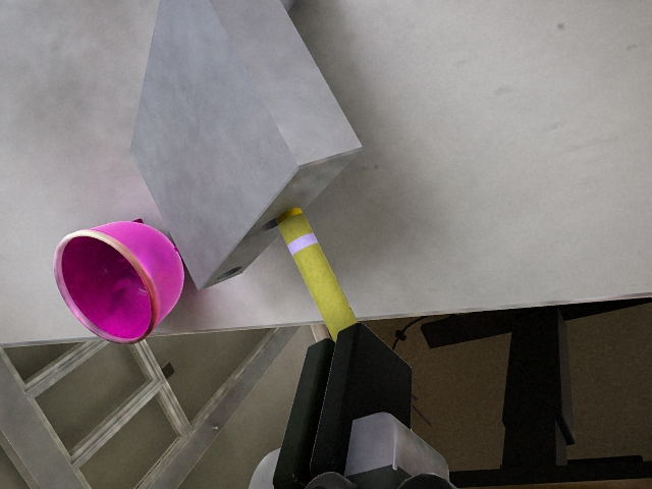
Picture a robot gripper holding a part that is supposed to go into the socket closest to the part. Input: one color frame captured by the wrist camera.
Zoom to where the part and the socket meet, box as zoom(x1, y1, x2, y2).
zoom(210, 140, 350, 280)
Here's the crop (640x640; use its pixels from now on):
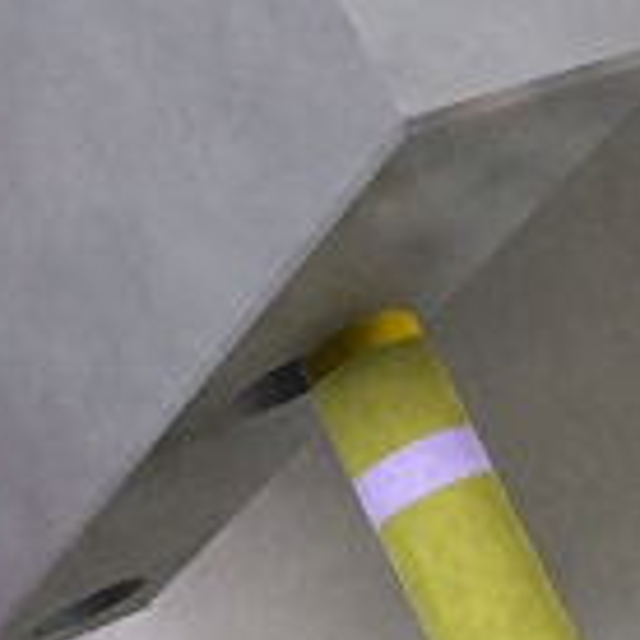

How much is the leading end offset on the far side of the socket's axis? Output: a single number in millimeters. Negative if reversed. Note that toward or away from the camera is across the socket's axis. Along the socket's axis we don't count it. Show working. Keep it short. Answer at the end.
Leading end at (354, 337), socket at (297, 377)
Gap along the axis ≈ 0.5 mm
Pushed straight in, it lands at (351, 330)
Its miss has a component of 17.6 px closer to the camera
Scale that way ≈ 3.58 px/mm
Offset = 17.6 / 3.58 = 4.9 mm
Answer: -4.9

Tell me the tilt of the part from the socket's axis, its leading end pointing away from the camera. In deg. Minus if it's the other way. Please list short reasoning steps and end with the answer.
Leading end at (354, 337)
10 mm back along its center line: (427, 484)
If it were straight, that would be at (431, 482)
The difference has a component of 0.7 px closer to the camera
At about 2.43 px/mm, that's 0.7 / 2.43 = 0.3 mm
Its tail end leans asin(0.3 / 10) = 2° that way, so its leading end points farther from the camera
Answer: 2

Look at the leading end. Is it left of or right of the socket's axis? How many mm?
4.3 mm right

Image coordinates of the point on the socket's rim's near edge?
(287, 361)

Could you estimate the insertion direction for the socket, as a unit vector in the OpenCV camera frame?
[-0.47, -0.87, 0.12]

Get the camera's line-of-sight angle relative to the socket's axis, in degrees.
78

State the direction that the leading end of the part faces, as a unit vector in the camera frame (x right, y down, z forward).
[-0.44, -0.88, 0.15]
